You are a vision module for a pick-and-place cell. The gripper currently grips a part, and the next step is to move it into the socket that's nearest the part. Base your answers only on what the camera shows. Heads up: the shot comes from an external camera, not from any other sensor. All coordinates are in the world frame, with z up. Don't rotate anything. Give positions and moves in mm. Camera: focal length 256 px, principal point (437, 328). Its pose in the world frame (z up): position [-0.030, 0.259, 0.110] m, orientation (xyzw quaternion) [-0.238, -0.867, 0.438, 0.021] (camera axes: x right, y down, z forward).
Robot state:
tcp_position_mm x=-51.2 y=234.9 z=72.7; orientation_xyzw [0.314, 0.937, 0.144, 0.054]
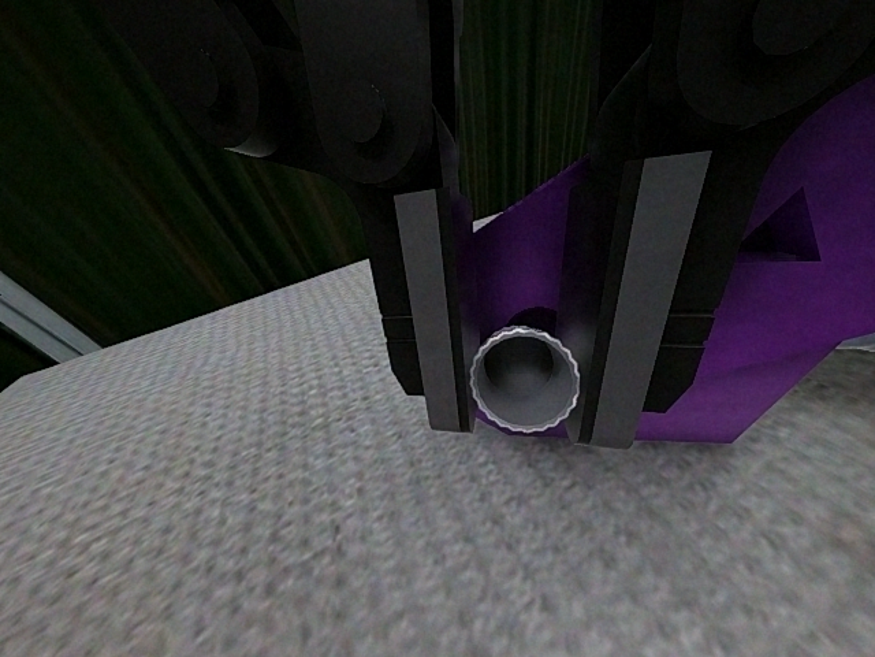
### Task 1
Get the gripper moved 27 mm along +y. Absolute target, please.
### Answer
x=-51.2 y=261.9 z=72.7

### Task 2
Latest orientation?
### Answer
[0.314, 0.937, 0.144, 0.054]
